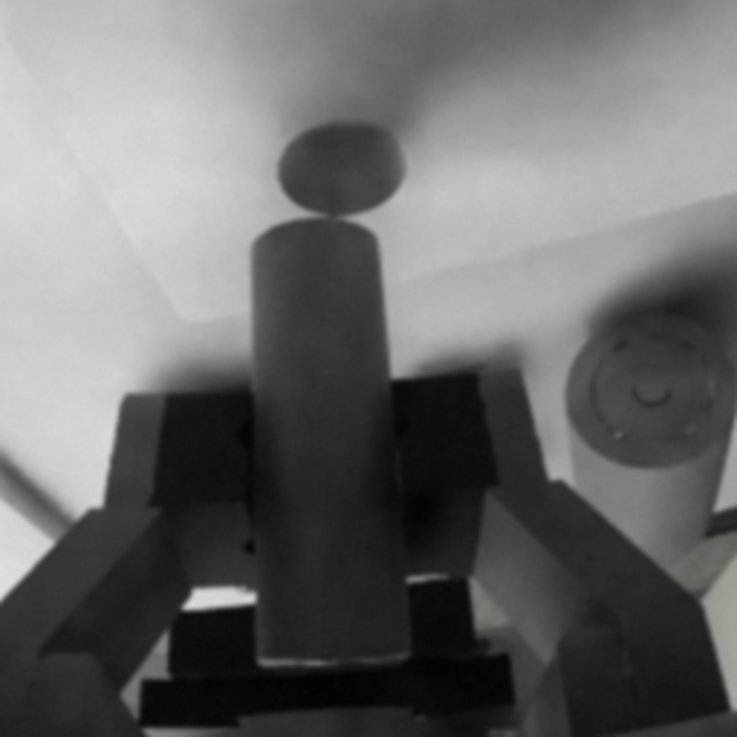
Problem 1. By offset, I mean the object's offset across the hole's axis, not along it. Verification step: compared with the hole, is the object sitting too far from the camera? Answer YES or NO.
YES

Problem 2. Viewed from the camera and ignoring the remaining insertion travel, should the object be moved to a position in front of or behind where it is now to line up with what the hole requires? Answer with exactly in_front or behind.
in_front

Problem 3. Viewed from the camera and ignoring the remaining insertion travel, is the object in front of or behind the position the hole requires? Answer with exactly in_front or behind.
behind

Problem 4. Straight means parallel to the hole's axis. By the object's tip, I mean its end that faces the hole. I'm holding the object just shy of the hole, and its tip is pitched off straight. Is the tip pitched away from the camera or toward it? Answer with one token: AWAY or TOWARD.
TOWARD

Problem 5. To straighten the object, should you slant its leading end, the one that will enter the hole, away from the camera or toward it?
away

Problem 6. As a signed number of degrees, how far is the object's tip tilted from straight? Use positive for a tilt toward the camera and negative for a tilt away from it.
+14°

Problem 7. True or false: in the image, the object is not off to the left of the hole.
False
